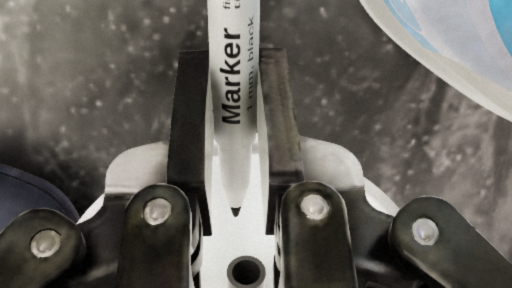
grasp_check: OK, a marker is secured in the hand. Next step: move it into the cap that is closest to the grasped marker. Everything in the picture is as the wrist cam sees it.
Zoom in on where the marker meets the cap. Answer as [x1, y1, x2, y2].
[140, 108, 320, 288]
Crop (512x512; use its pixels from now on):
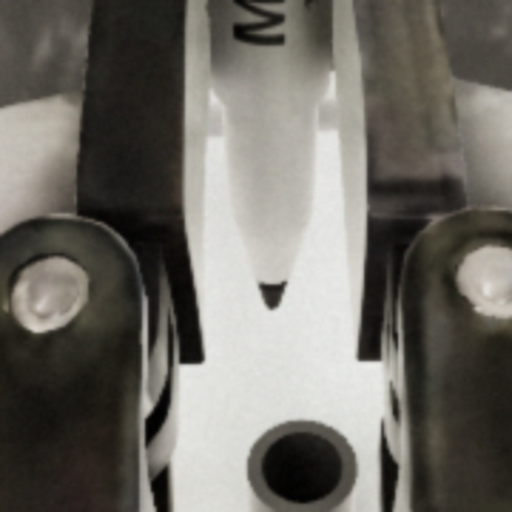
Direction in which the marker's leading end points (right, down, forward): [-0.02, 0.68, 0.74]
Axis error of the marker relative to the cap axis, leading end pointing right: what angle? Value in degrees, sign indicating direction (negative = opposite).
1
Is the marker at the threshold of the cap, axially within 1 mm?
No
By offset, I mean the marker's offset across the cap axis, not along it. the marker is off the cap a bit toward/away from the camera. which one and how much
away, 1.9 mm
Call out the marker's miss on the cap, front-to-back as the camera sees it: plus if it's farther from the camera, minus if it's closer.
+1.9 mm
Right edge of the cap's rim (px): (342, 467)
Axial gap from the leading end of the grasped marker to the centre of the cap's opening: 28.3 mm
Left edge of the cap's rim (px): (261, 466)
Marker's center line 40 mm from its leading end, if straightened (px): (273, 28)
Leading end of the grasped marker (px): (272, 306)
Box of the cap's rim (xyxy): [261, 432, 342, 503]
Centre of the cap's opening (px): (302, 467)
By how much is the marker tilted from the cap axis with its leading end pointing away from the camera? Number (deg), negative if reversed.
1
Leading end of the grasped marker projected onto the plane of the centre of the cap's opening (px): (271, 452)
